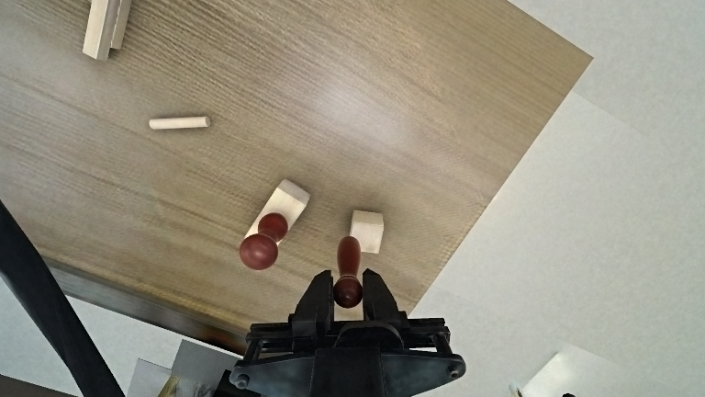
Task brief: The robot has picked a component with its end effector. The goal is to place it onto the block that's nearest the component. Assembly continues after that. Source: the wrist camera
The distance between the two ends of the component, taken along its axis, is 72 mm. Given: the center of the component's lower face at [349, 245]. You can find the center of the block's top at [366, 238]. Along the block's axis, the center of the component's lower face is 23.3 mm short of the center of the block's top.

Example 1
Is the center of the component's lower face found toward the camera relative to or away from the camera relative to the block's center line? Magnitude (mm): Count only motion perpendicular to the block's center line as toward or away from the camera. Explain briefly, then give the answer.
Leading end at [349, 245], block at [366, 238]
Gap along the axis ≈ 23.3 mm
Pushed straight on, it lands at [349, 232]
Its miss has a component of 6.8 px toward the camera
Scale that way ≈ 0.98 px/mm
Offset = 6.8 / 0.98 = 6.9 mm
=> toward, 6.9 mm
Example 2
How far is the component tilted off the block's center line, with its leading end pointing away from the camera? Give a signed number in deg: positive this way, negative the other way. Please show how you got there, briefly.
If it were straight, the component would be seen about 30° from end-on
It's seen about 26° from end-on
Its rear end leans 30 - 26 = 4° toward the camera, so its leading end points away from the camera
=> 4
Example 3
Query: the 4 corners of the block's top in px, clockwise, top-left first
[352, 222], [384, 226], [378, 254], [348, 250]
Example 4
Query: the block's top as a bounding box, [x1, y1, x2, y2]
[348, 222, 384, 254]
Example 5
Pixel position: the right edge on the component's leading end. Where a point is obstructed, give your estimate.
[359, 245]
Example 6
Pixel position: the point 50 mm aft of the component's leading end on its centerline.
[348, 280]
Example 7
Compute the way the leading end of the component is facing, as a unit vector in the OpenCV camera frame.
[0.00, -0.29, 0.96]
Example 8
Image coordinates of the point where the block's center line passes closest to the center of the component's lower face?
[367, 252]
